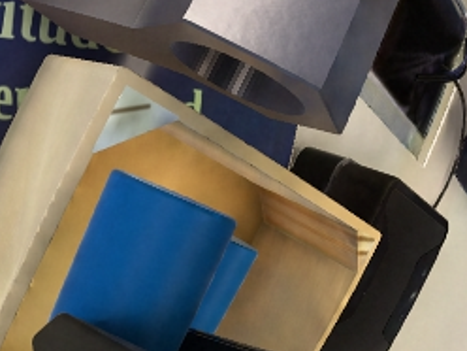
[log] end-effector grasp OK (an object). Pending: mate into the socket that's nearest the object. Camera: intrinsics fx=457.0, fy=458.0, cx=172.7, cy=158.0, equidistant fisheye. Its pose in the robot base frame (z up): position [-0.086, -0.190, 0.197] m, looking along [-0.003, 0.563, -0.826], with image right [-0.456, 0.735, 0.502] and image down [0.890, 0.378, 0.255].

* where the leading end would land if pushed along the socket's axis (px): (235, 76)
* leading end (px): (175, 193)
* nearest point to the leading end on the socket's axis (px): (178, 194)
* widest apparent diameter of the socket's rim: 150 px
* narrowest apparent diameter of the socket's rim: 33 px
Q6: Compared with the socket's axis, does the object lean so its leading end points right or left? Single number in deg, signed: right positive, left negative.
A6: -4
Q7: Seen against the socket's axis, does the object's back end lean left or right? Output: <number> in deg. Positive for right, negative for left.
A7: 4
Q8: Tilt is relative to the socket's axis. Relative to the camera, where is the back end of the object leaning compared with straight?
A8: Toward the camera
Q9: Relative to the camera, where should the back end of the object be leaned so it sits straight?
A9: Away from the camera
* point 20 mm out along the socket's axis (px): (196, 160)
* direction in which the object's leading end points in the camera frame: [0.39, -0.92, 0.04]
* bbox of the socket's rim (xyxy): [170, 41, 305, 115]
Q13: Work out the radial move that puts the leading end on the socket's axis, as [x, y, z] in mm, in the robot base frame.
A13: [0.0, 1.9, -1.5]
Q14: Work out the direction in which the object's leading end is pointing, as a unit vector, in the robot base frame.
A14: [-1.00, -0.03, -0.07]
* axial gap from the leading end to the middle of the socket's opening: 28.3 mm
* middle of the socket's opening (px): (236, 80)
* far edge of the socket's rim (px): (230, 92)
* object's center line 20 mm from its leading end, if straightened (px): (134, 274)
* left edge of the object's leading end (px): (112, 166)
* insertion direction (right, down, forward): [0.46, -0.89, 0.00]
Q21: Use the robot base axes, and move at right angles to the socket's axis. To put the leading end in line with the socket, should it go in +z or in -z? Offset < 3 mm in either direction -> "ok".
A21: ok
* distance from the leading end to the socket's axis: 2.4 mm
